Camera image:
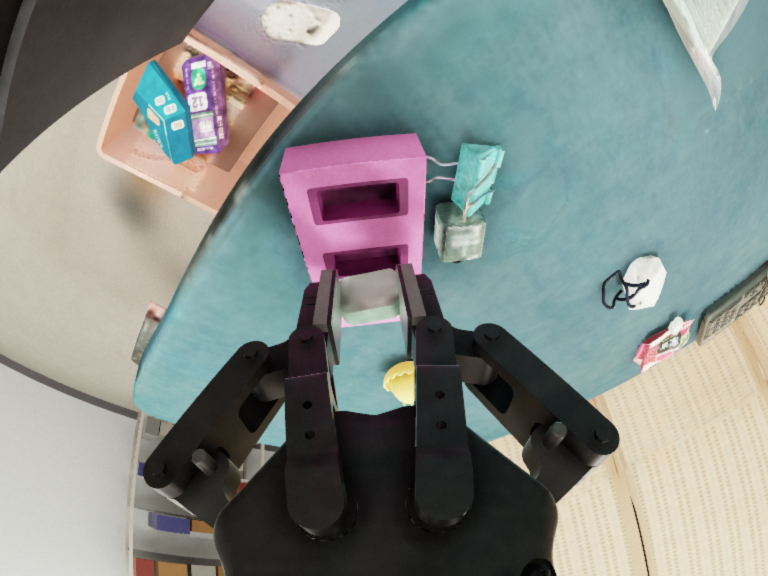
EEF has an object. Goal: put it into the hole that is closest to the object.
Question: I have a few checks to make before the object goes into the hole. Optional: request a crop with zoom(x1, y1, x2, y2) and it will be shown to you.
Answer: zoom(310, 210, 440, 340)
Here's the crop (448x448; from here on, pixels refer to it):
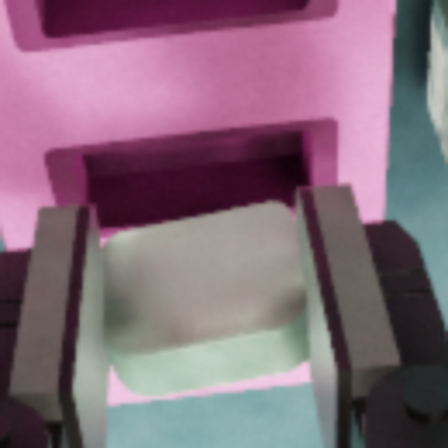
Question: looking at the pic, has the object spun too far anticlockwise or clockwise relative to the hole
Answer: anticlockwise
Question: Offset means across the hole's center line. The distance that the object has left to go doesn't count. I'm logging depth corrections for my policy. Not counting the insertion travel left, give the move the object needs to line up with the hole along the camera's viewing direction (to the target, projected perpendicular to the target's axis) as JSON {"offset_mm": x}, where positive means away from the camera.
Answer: {"offset_mm": -3}
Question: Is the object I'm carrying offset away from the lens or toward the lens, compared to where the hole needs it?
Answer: It's offset away from the lens.
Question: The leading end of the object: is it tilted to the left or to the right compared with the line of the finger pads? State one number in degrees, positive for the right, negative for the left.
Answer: -1
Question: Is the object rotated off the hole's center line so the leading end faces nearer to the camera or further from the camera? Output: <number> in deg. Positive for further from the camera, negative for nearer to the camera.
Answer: +2
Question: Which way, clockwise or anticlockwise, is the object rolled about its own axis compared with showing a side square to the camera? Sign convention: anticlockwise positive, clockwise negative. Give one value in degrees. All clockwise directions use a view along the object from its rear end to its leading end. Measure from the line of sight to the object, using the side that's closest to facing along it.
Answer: +9
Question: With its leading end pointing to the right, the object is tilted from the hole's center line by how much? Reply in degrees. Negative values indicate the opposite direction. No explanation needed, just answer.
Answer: +1
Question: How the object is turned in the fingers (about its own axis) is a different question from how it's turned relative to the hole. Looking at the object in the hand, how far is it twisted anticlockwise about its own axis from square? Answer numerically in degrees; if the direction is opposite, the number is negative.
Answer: +9
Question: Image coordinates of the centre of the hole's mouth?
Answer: (195, 181)
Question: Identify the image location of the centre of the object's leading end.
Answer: (201, 240)
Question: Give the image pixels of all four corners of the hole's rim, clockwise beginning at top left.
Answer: (70, 156), (311, 128), (312, 205), (88, 231)
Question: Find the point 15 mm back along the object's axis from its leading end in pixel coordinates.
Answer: (208, 325)
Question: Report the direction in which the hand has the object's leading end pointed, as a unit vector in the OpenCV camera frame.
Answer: [-0.10, -0.75, 0.66]
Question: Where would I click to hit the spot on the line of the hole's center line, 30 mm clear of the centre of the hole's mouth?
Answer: (213, 358)
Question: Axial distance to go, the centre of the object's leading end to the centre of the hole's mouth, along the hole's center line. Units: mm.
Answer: 8 mm
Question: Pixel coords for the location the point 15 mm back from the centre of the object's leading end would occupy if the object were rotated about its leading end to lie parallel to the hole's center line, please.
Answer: (210, 328)
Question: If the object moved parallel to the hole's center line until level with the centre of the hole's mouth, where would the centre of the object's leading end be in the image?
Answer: (196, 196)
